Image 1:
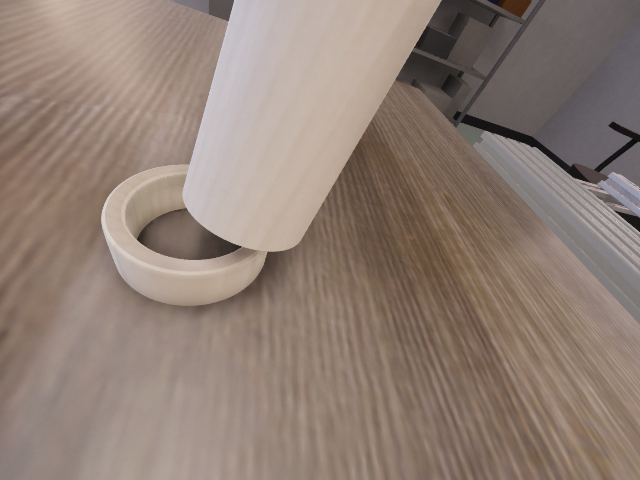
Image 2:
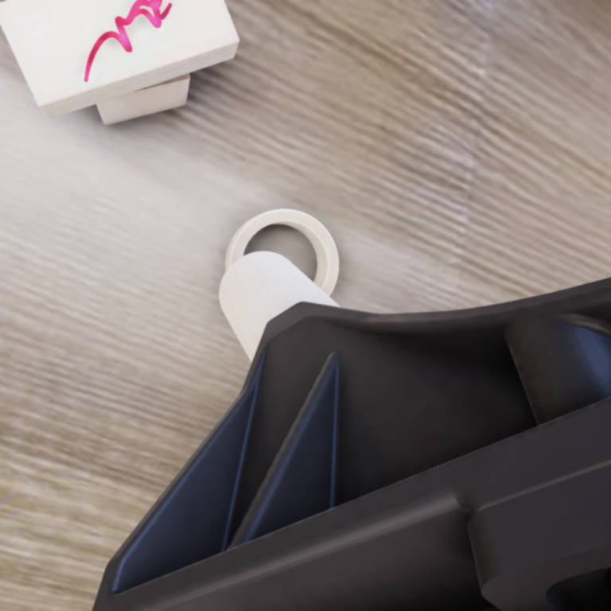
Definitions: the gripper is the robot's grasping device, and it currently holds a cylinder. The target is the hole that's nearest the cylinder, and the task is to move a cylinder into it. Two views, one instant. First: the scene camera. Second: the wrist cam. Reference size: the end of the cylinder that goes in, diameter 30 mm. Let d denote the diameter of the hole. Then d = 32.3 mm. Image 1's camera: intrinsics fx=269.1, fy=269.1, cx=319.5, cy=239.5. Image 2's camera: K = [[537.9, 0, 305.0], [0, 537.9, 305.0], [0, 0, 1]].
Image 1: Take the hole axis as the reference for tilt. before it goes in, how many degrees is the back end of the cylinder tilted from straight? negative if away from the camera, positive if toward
-10°
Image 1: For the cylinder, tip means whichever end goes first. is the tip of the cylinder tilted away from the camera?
no
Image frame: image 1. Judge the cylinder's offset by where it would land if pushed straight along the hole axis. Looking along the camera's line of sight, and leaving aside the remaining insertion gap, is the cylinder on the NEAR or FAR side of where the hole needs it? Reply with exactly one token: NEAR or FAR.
NEAR
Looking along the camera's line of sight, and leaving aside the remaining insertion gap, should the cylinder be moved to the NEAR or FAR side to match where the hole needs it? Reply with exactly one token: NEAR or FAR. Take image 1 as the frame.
FAR
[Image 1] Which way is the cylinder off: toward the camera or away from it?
Toward the camera, 7 mm.
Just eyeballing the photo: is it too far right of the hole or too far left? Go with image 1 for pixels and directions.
It's too far right.
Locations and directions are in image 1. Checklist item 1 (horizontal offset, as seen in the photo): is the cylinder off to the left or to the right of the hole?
Right
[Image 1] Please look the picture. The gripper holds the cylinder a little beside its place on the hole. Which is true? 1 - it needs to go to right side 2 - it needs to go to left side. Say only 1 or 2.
2
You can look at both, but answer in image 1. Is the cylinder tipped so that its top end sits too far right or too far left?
right
